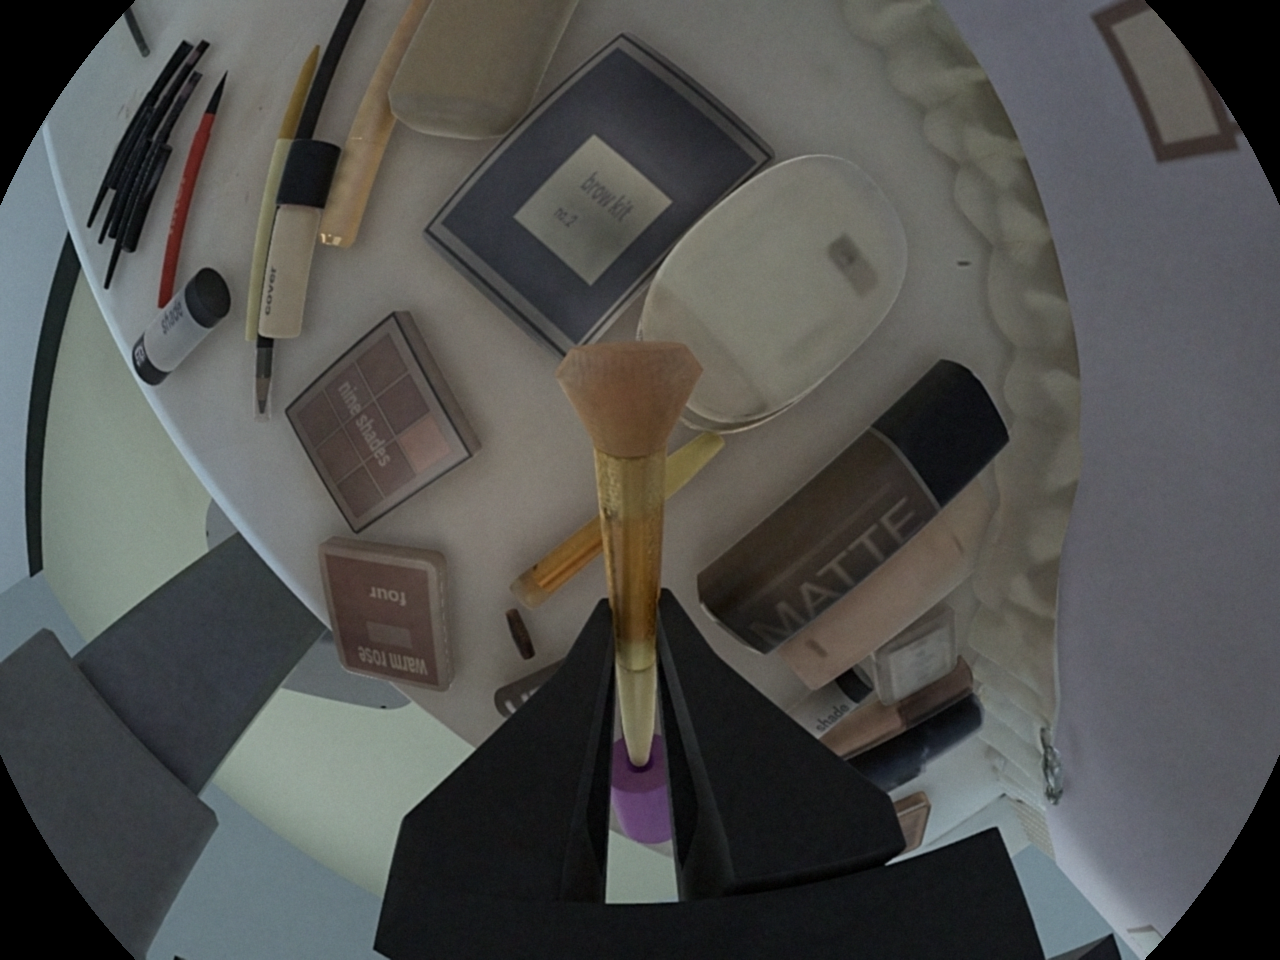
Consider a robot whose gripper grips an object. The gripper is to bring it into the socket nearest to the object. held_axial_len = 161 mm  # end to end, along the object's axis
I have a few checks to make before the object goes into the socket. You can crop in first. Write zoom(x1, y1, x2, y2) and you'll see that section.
zoom(580, 680, 690, 790)
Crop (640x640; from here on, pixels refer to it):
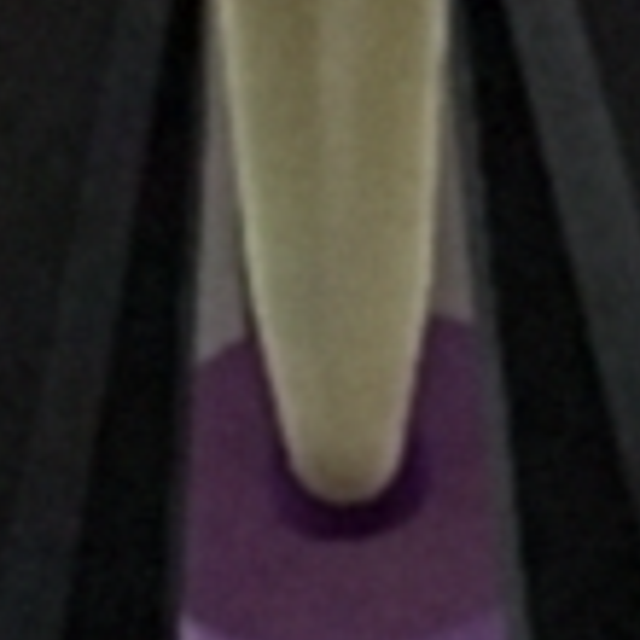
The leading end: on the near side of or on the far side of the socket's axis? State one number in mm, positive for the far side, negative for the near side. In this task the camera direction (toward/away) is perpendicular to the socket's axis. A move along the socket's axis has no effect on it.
-0.1
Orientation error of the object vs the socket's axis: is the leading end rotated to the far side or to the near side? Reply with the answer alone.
Far side
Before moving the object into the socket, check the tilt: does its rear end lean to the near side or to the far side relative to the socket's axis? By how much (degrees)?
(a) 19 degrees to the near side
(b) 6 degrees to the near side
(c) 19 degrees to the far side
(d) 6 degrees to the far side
a
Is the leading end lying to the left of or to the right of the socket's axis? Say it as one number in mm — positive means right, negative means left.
0.0
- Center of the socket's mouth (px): [349, 473]
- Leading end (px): [345, 459]
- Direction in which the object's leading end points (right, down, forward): [0.03, 0.80, 0.59]
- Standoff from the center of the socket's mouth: 1.8 mm
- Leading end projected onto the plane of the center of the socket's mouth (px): [349, 474]
